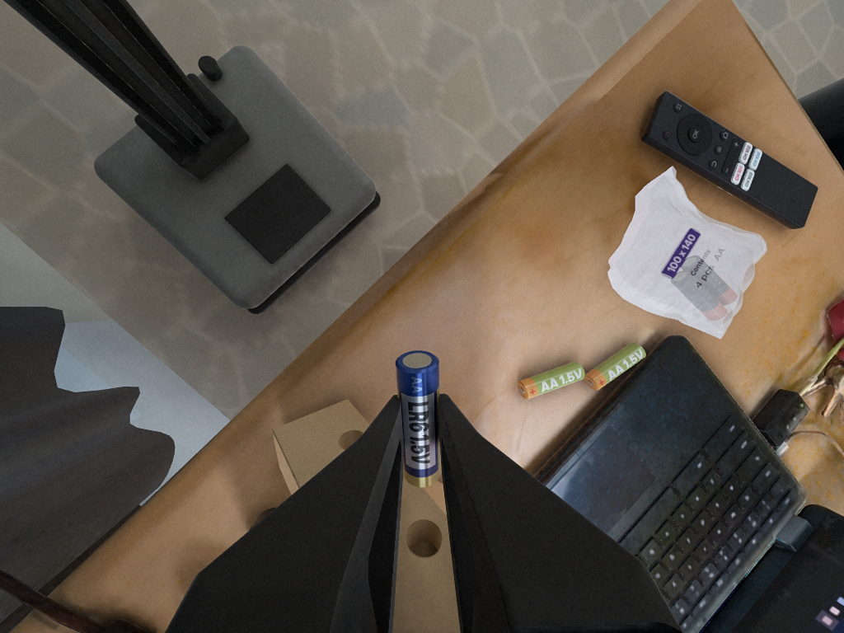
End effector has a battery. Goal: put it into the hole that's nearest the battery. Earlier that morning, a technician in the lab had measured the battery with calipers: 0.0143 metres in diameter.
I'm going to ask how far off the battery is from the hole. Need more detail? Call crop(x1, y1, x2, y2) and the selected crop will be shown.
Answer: crop(290, 340, 550, 600)
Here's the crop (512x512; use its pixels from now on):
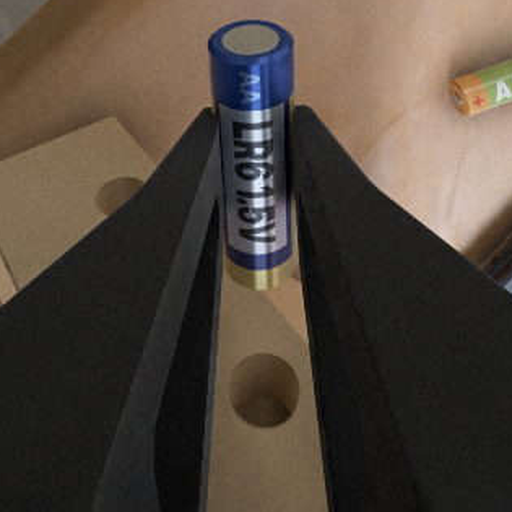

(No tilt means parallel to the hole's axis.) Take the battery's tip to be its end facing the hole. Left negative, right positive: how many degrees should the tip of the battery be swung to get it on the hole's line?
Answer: -4°

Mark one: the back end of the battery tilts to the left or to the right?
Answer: left

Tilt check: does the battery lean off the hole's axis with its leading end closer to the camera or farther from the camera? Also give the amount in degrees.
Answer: 1° closer

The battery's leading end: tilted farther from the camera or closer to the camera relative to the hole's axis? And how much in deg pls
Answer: 1° closer

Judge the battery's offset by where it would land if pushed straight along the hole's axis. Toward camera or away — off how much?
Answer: 4.5 mm away from the camera.

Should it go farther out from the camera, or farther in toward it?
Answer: Farther in toward the camera, 4.5 mm.
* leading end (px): (260, 262)
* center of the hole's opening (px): (264, 388)
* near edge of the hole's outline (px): (262, 427)
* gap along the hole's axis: 3.17 cm
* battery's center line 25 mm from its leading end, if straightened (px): (265, 163)
